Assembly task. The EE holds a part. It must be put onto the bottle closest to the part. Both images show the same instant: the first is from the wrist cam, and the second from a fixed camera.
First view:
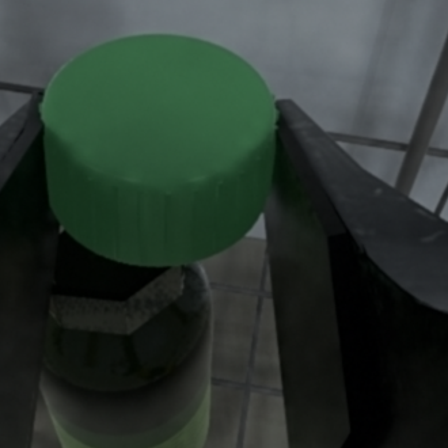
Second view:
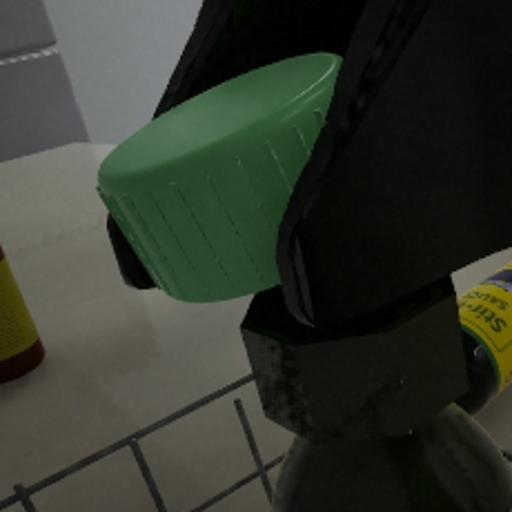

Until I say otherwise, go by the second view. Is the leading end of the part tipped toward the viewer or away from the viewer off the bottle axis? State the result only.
away
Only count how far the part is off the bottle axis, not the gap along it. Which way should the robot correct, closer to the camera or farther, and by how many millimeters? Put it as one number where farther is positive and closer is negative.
-6.1 mm
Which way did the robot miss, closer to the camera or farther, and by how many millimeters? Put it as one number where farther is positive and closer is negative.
+6.1 mm
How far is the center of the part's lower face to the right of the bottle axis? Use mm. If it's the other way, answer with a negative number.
-7.9
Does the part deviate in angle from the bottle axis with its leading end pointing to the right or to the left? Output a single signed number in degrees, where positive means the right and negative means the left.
11.6
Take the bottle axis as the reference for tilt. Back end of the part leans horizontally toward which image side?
Left
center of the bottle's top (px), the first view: (103, 219)
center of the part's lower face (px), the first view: (158, 180)
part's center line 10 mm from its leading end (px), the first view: (158, 136)
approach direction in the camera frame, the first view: [0.00, 0.59, 0.81]
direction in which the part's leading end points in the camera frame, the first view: [-0.03, 0.77, 0.64]
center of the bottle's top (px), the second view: (345, 291)
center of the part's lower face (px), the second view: (273, 225)
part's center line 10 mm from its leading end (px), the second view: (243, 163)
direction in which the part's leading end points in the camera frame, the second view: [0.38, 0.79, 0.49]
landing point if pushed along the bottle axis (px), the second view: (289, 288)
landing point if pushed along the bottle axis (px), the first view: (160, 209)
